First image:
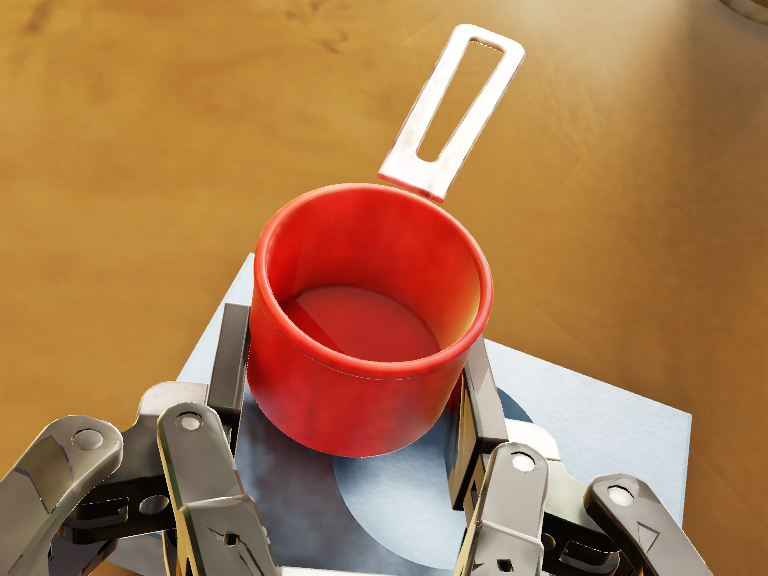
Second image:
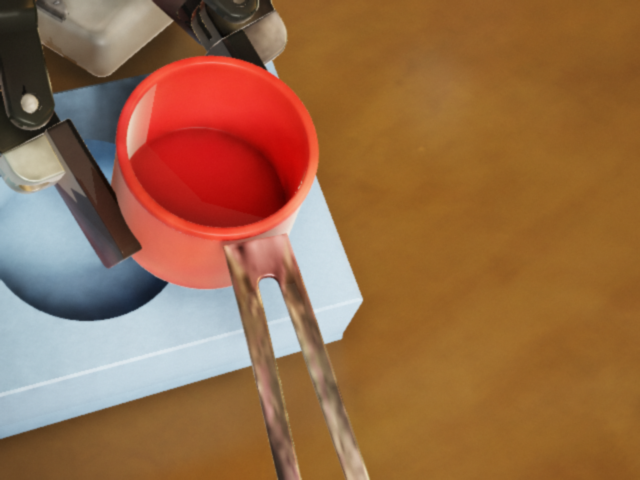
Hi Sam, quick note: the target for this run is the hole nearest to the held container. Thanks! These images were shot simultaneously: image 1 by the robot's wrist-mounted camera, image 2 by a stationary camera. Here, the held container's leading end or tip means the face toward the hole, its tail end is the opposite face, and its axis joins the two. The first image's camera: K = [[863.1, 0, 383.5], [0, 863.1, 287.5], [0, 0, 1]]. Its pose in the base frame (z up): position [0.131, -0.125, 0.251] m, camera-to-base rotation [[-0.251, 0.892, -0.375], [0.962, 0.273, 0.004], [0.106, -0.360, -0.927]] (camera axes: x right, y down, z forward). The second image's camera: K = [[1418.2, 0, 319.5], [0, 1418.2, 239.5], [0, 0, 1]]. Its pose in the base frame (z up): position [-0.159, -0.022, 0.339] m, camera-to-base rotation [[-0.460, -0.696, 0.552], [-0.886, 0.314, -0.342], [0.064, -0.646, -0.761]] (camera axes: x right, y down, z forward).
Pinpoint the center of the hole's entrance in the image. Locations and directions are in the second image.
[86, 227]
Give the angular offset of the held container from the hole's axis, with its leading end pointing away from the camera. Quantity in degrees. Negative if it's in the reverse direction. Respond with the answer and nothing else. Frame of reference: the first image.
-0.3
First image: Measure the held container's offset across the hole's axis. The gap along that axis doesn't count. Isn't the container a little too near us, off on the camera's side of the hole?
No
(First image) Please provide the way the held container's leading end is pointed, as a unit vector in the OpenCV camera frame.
[-0.19, 0.61, 0.77]
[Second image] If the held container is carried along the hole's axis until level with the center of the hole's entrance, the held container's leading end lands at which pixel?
[195, 226]
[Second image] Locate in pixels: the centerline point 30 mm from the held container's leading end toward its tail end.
[215, 154]
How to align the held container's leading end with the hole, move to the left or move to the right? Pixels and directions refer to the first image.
right
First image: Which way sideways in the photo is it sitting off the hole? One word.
left
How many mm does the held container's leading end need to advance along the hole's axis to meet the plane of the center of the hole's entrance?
14 mm
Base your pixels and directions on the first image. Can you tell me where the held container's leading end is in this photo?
[349, 364]
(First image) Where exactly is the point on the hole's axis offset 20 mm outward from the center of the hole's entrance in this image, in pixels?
[463, 418]
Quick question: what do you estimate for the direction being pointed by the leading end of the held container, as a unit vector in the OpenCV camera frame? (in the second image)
[-0.19, 0.40, 0.90]
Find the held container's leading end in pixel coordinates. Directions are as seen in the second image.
[201, 205]
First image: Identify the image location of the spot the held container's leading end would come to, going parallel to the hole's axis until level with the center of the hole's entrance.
[341, 394]
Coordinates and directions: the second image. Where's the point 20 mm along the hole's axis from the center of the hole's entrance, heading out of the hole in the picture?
[90, 195]
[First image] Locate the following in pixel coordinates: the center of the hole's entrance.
[443, 459]
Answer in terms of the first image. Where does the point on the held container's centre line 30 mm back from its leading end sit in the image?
[371, 287]
